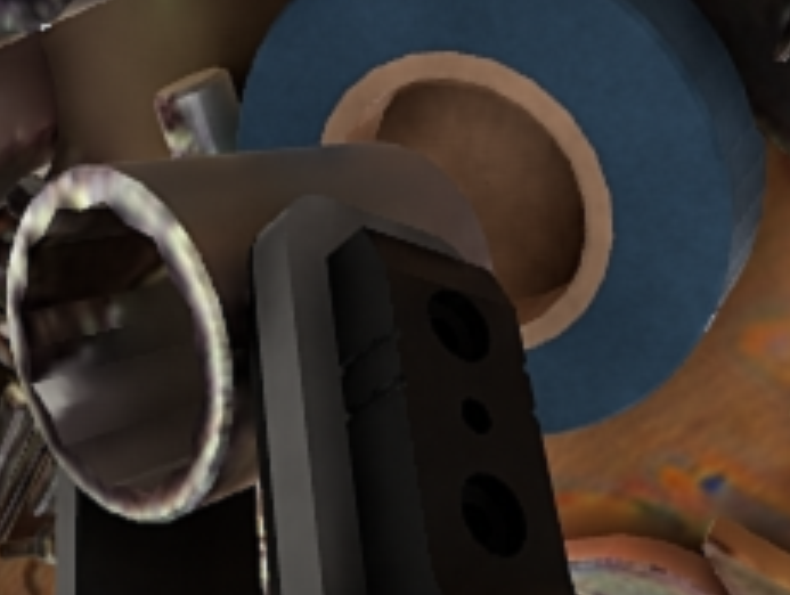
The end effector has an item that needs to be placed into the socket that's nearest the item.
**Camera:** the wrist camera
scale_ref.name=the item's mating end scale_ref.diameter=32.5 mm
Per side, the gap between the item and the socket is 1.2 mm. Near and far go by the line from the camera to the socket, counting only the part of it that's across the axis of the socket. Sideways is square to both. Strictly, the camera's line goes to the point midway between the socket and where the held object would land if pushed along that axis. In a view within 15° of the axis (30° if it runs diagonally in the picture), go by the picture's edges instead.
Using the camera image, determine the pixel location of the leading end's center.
[379, 281]
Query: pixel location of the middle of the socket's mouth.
[453, 213]
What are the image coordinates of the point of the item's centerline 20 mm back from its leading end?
[258, 311]
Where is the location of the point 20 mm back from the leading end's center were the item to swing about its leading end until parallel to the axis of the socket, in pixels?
[288, 361]
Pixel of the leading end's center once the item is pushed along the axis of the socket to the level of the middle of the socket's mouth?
[451, 216]
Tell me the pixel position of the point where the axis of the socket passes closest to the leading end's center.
[381, 277]
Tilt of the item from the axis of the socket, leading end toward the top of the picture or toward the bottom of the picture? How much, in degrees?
18° down
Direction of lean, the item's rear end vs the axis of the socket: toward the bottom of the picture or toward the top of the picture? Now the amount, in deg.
18° up
